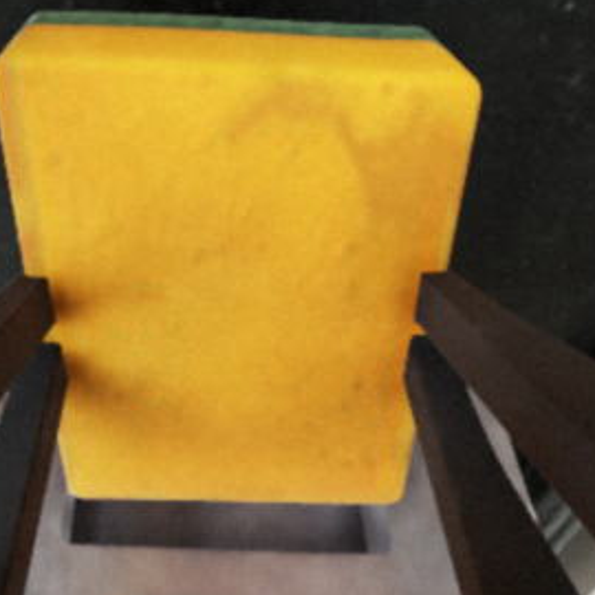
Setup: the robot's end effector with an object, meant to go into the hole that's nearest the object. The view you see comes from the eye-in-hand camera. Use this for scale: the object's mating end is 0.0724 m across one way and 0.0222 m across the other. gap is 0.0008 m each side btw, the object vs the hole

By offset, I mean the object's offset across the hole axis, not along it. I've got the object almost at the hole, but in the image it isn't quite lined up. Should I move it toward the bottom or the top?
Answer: bottom

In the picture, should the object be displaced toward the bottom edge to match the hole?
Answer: Yes

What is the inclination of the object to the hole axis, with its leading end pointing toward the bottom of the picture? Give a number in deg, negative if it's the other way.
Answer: 16.0

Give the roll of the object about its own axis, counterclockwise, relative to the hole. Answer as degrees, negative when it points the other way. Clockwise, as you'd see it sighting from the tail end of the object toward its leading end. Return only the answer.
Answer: -0.6

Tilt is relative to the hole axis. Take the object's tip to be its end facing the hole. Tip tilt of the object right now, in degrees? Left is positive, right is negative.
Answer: -4.1°

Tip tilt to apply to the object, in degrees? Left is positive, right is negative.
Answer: +4.1°
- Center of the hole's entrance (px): (225, 484)
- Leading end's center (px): (232, 454)
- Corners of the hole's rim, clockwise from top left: (76, 421), (371, 433), (393, 556), (56, 544)
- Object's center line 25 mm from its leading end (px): (233, 381)
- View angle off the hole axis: 13.9 degrees

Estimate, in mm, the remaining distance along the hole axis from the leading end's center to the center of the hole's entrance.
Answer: Unclear from nearly end-on: roughly 0 to 16 mm. A look from the side would settle it.
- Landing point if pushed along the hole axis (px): (229, 463)
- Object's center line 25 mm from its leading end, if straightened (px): (244, 416)
